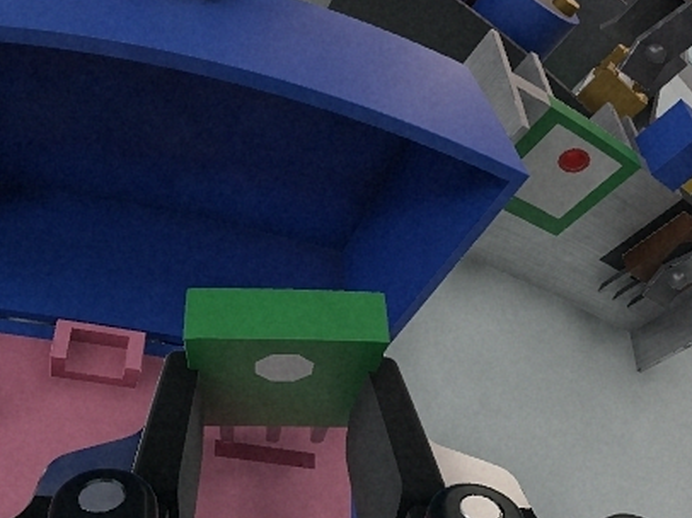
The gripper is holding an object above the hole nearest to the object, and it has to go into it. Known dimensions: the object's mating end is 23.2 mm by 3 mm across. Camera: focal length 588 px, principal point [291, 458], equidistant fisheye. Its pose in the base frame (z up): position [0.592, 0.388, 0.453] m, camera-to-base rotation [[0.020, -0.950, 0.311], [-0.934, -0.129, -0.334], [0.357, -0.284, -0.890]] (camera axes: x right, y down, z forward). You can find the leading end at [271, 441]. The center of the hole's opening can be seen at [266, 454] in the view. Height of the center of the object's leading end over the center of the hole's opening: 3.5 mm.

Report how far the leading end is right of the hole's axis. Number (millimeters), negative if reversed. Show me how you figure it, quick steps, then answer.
Leading end at [271, 441], hole at [266, 454]
Gap along the axis ≈ 3.5 mm
Pushed straight in, it lands at [267, 445]
Its miss has a component of 0.6 px right
Scale that way ≈ 4.06 px/mm
Offset = 0.6 / 4.06 = 0.1 mm
Answer: 0.1
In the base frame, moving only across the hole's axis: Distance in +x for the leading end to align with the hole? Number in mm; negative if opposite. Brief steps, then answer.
Move right ≈ -0.1 mm, along [0.02, -1.00, 0.00]
Move down in the image ≈ 2.2 mm, along [-1.00, -0.02, 0.00]
x: -0.1 × 0.02 + 2.2 × -1.0 = -2.2 mm
Answer: -2.2
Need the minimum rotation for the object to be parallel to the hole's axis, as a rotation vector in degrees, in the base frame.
[17, -1, 0]
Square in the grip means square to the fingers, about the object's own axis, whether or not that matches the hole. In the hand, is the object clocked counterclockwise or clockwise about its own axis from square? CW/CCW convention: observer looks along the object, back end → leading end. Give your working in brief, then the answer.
Across its leading end, its midline runs from [224, 441] to [318, 441]
Square in the fingers, that would run from [224, 439] to [318, 443]
So it's rolled about 2° counterclockwise
Answer: Counterclockwise
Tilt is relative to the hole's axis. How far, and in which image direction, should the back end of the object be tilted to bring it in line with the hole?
17° to the right
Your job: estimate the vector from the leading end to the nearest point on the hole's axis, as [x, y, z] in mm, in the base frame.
[-2.2, 0.1, 0.0]
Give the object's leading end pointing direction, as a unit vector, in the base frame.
[-0.01, -0.29, -0.96]
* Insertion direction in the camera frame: [-0.36, 0.28, 0.89]
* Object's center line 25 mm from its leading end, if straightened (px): [314, 401]
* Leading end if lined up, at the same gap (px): [271, 450]
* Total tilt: 17°
